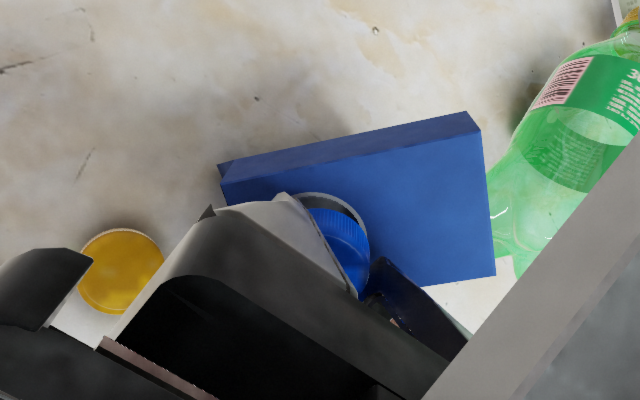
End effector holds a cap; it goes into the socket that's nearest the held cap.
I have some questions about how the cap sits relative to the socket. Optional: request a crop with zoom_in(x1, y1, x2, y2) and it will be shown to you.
zoom_in(210, 170, 420, 380)
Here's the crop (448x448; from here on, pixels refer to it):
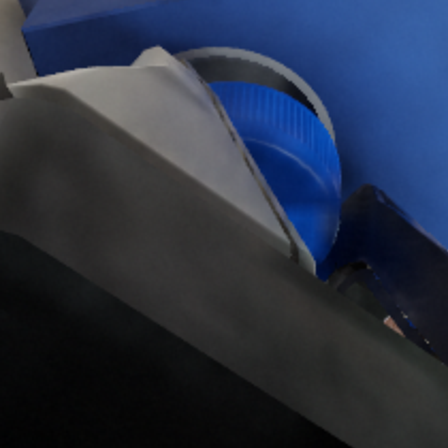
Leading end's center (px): (233, 173)
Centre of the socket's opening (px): (221, 149)
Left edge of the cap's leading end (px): (128, 159)
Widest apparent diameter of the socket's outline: 207 px
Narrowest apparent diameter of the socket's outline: 177 px
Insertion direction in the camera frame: [0.07, -0.44, 0.90]
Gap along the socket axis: 6.9 mm
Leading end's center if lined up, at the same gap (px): (217, 174)
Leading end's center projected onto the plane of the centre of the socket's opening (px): (237, 148)
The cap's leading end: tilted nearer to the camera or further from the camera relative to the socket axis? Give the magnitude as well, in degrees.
Nearer, 1°
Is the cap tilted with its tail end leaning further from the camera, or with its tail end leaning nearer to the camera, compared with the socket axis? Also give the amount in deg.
Further, 1°
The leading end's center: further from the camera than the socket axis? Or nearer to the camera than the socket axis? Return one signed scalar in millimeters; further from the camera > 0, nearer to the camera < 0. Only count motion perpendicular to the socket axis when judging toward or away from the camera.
-0.6
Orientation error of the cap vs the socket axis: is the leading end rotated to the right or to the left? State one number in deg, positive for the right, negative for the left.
-1
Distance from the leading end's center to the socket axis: 2.3 mm
